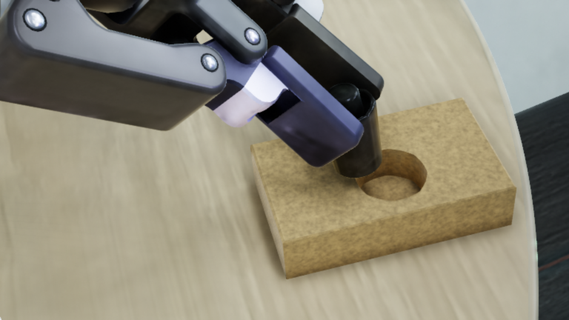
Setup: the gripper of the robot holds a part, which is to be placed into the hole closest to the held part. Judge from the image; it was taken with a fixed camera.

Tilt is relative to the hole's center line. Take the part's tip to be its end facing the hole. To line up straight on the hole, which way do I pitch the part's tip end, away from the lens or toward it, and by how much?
Away from the lens, 1.6°

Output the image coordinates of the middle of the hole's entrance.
(390, 174)

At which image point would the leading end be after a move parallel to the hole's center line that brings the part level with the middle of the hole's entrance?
(358, 172)

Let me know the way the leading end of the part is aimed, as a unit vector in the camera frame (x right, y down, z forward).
[0.22, 0.72, 0.66]

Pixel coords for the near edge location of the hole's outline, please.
(391, 201)

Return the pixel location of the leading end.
(358, 161)

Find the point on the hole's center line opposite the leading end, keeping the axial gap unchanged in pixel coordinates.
(390, 163)

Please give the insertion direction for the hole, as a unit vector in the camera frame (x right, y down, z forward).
[0.07, 0.71, 0.70]

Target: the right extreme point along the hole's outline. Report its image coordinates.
(427, 174)

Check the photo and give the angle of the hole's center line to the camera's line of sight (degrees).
44.2
